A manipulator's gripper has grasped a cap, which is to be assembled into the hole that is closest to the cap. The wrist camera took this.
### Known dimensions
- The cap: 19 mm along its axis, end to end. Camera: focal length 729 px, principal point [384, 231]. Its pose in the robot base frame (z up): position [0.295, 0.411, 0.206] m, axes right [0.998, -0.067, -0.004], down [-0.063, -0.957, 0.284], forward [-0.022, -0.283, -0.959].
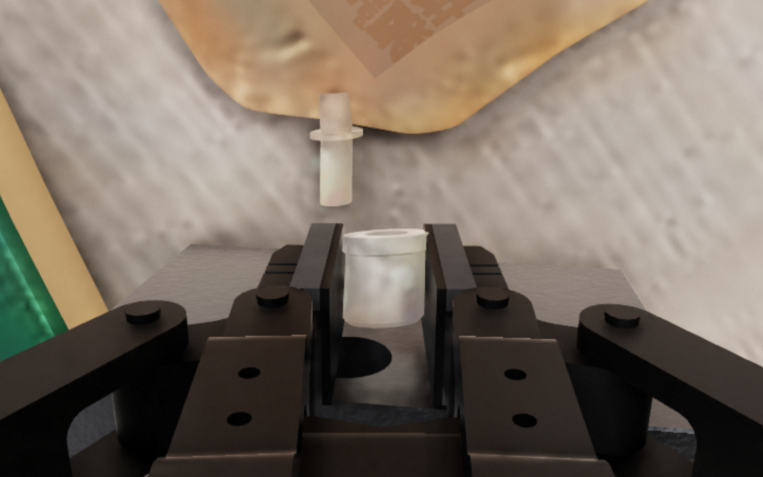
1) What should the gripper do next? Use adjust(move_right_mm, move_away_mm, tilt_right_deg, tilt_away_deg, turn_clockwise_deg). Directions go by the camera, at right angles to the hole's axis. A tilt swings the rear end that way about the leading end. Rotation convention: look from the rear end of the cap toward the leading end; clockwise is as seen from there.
adjust(-7.0, -2.9, -1, -12, 0)

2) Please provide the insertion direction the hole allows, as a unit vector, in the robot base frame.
[-0.09, -1.00, 0.00]

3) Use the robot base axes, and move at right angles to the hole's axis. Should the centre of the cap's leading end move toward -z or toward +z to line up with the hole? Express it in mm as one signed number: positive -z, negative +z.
-3.0

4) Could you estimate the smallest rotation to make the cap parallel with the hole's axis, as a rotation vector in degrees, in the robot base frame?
[12, -1, 1]

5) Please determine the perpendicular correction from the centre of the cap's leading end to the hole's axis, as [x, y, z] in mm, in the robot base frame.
[-6.9, 0.7, 3.0]

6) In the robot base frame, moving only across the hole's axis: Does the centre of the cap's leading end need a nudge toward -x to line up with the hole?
Yes
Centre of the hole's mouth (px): [346, 356]
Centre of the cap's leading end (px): [381, 322]
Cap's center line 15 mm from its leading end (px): [384, 249]
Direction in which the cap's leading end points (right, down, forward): [-0.04, 1.00, 0.08]
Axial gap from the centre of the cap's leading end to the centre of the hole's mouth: 6.2 mm
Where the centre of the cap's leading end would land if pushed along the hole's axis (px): [380, 350]
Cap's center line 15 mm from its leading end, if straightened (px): [383, 252]
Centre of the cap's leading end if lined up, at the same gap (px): [346, 327]
